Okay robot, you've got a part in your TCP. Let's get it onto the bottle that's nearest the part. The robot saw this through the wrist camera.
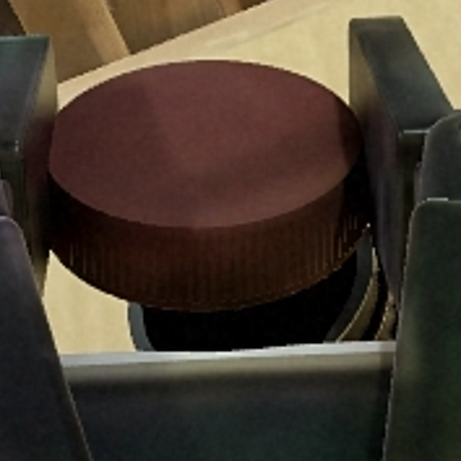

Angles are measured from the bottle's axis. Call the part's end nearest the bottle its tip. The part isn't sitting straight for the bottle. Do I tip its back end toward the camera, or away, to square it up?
Toward
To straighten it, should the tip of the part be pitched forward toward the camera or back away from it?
The tip should be pitched back away from the camera.
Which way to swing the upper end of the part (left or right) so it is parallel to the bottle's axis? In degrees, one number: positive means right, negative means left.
-21
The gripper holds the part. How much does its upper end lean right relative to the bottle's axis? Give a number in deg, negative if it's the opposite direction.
21
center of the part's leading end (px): [205, 205]
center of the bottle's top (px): [246, 276]
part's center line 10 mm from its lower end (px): [201, 137]
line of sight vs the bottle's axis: 45°
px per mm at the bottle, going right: 7.5
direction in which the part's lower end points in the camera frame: [0.05, 0.93, 0.37]
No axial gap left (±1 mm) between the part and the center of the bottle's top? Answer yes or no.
no
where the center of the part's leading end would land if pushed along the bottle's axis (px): [244, 277]
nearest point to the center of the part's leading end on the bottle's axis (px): [207, 204]
